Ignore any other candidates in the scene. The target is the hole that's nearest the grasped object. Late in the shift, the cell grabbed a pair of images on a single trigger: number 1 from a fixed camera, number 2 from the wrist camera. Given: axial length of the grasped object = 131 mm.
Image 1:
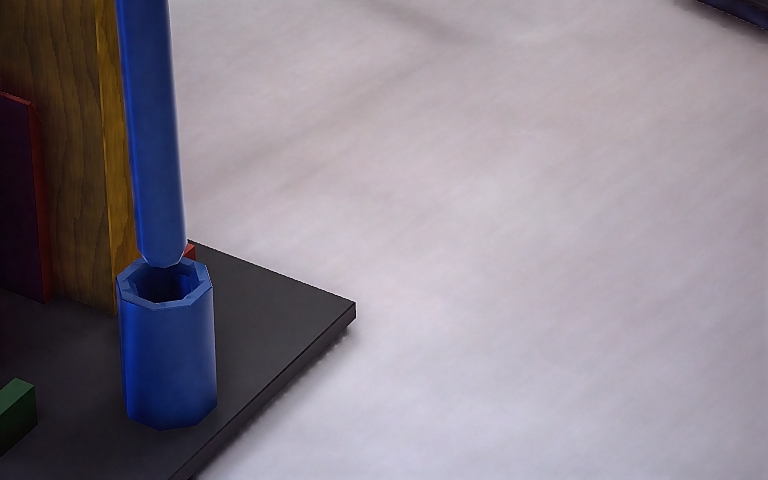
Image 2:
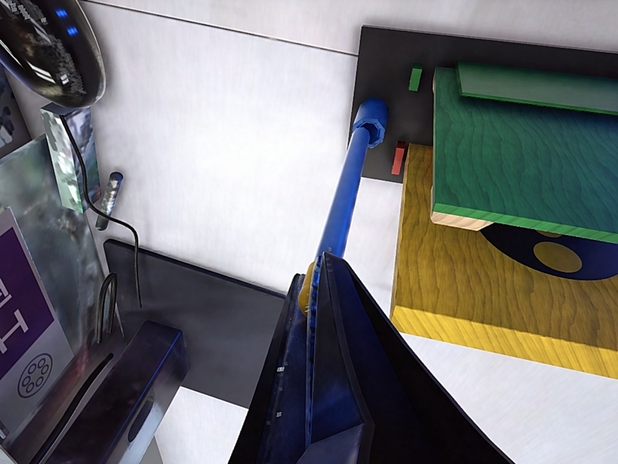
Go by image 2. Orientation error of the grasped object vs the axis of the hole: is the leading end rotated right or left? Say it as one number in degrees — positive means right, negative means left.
-1.0

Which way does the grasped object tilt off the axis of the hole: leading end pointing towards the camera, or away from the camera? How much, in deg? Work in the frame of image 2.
away, 1.2°

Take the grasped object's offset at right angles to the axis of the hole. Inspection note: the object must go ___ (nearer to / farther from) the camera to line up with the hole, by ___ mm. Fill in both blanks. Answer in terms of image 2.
Farther from, 3 mm

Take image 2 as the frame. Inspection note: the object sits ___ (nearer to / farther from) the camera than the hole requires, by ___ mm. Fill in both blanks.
Nearer to, 3 mm

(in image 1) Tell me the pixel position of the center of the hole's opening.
(163, 281)

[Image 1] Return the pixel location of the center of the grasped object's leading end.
(163, 258)

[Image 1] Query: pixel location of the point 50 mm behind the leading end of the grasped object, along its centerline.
(144, 38)

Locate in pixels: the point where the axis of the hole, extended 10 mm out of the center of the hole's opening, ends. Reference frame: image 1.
(161, 239)

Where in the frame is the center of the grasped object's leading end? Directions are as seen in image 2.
(361, 133)

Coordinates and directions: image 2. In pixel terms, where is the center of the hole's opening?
(368, 132)

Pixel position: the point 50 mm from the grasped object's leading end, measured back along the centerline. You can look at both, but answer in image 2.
(349, 179)

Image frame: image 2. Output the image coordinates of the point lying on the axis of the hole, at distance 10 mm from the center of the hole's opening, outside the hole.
(365, 140)

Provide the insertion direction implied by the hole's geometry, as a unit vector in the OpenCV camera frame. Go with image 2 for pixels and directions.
[0.23, -0.62, 0.75]

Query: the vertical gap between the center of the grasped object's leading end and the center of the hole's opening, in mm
9 mm

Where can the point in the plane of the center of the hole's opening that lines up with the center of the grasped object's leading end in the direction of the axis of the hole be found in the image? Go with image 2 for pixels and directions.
(363, 126)

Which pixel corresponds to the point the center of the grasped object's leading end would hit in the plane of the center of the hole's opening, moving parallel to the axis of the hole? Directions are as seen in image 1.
(165, 295)

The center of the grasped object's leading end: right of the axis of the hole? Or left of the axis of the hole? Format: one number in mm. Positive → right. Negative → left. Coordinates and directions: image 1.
0

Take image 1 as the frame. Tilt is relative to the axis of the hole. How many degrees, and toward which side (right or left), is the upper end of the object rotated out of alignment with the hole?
1.5° to the left
